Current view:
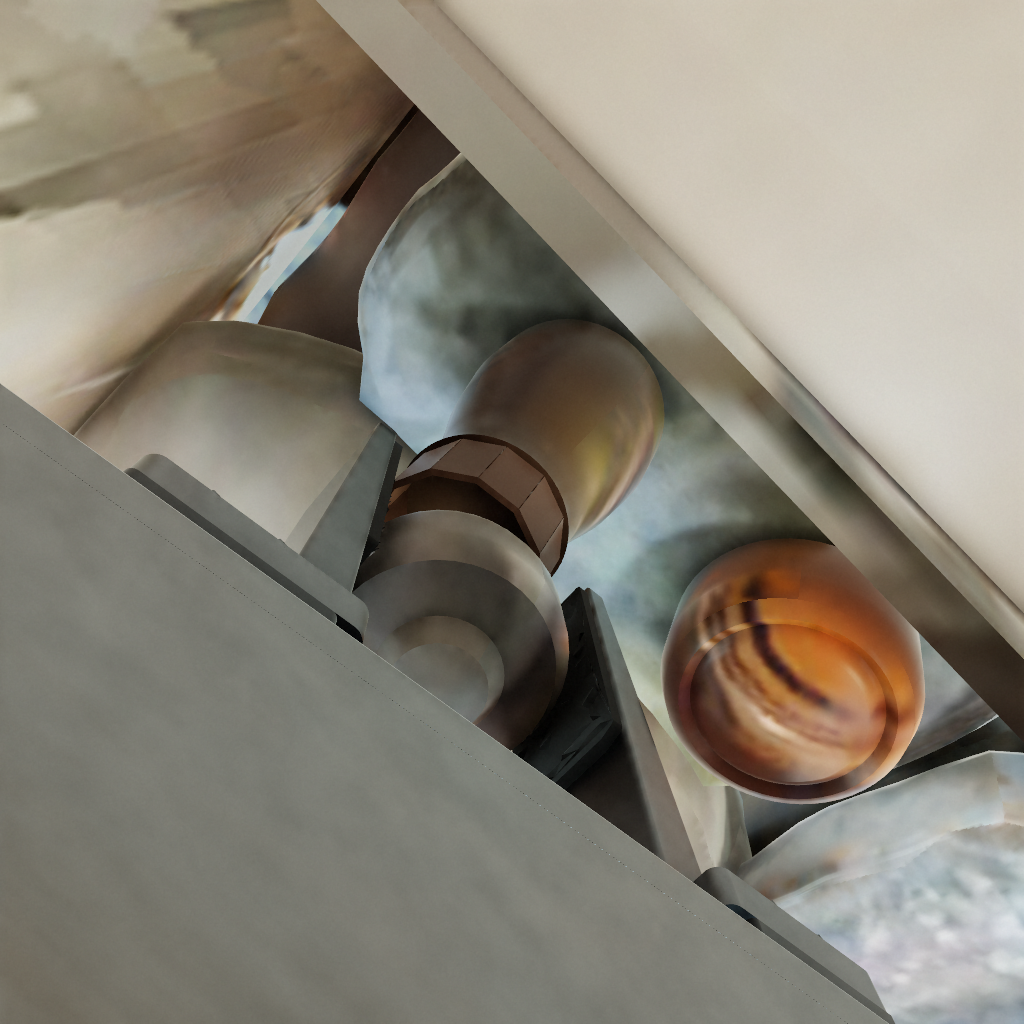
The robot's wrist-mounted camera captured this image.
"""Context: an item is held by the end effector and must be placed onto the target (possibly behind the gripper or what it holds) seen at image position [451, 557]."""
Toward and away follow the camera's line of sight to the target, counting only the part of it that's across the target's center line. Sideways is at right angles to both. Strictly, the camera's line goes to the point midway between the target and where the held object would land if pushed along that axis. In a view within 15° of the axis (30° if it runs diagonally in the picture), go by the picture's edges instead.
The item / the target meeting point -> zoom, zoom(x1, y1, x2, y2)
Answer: zoom(240, 290, 720, 770)
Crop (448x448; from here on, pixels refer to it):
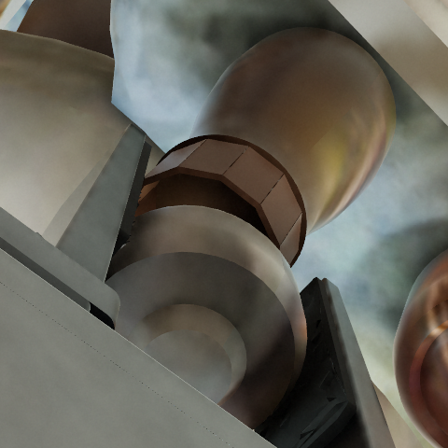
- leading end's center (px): (187, 306)
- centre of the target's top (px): (197, 249)
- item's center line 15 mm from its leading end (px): (185, 342)
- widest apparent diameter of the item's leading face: 218 px
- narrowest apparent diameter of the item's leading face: 198 px
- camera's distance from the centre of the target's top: 19.3 cm
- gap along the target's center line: 20.2 mm
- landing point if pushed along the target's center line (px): (222, 259)
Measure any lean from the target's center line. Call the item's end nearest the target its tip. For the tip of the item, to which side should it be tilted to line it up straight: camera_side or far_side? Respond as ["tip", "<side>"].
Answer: ["tip", "camera_side"]
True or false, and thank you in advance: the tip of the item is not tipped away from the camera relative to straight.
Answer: False
